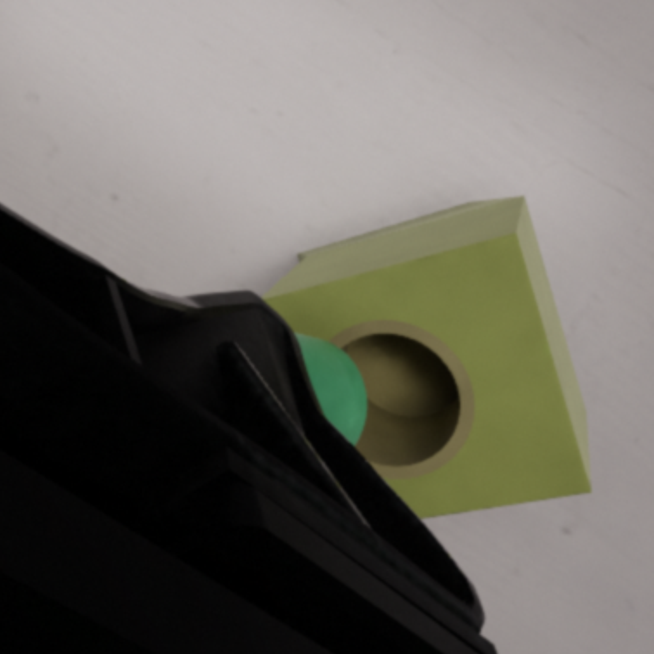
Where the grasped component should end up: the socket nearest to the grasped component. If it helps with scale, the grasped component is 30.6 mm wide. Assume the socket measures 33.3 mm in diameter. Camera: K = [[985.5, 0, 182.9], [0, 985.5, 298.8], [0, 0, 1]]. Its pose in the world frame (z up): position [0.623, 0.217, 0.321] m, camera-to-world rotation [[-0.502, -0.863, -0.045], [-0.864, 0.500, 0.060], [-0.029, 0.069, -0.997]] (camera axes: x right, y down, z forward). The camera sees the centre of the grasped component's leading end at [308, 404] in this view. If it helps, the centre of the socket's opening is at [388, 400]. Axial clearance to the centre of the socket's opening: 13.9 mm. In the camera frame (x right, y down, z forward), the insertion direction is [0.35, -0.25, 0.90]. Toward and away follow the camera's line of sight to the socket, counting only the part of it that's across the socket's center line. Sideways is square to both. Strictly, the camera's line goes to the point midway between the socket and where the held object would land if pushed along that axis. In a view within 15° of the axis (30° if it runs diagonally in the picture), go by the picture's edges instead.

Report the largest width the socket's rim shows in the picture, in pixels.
143 px
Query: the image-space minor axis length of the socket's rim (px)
129 px
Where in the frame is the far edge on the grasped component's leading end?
[272, 457]
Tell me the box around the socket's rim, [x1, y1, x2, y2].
[320, 333, 460, 466]
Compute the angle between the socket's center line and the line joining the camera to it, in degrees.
22 degrees
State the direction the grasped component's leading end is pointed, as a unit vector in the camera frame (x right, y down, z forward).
[0.56, 0.14, 0.82]
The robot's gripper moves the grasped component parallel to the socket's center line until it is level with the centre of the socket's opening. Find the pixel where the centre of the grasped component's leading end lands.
[321, 384]
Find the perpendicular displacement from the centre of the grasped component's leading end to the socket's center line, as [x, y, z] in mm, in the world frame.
[-10.3, -11.6, 4.6]
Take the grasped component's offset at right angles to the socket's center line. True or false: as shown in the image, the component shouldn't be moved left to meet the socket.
True
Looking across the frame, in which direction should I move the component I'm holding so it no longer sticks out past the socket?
To the right.
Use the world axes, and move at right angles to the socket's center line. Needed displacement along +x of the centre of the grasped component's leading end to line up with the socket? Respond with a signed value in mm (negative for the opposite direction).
-10
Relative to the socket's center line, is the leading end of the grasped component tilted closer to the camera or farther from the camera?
Farther
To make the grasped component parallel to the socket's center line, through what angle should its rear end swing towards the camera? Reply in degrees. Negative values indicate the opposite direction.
-13
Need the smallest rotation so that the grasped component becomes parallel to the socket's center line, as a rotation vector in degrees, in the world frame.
[2, -24, 10]
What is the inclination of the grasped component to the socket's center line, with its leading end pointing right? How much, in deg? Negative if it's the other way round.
+22
